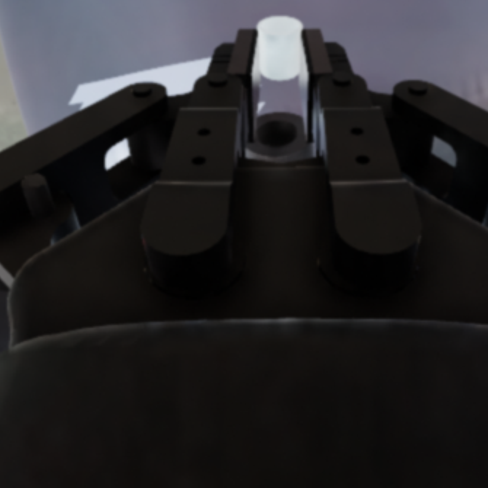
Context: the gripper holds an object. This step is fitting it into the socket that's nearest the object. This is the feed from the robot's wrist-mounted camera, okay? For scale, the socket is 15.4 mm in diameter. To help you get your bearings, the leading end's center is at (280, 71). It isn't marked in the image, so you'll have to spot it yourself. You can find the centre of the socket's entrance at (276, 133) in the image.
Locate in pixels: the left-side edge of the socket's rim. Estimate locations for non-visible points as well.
(255, 134)
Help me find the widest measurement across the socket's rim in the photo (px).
42
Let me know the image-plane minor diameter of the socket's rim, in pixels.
26
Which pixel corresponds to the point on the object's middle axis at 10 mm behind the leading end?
(280, 45)
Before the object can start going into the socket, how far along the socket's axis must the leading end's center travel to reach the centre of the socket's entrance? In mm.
24 mm
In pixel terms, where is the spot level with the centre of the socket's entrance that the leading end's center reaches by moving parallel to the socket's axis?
(284, 126)
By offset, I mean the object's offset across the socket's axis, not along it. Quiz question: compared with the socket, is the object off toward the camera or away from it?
Away from it
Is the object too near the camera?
No
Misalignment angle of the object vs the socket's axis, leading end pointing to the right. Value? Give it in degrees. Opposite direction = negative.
-4
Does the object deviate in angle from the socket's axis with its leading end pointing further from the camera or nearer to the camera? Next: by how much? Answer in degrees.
1 degree nearer
